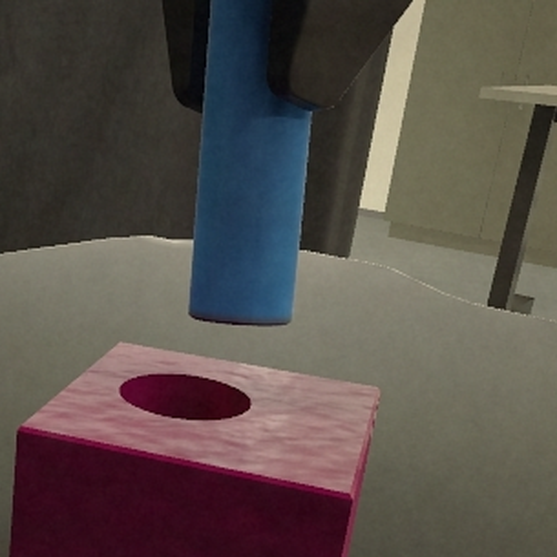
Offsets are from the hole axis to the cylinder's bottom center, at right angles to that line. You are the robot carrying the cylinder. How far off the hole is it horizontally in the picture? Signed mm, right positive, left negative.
+7 mm
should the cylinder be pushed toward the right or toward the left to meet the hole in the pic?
toward the left
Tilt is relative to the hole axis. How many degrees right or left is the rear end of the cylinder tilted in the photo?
3° left.
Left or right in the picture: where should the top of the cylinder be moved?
Right
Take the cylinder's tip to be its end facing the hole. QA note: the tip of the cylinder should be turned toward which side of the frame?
Left
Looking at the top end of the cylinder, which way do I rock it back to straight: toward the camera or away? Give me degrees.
Toward the camera, 10°
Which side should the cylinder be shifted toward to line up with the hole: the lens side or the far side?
the lens side
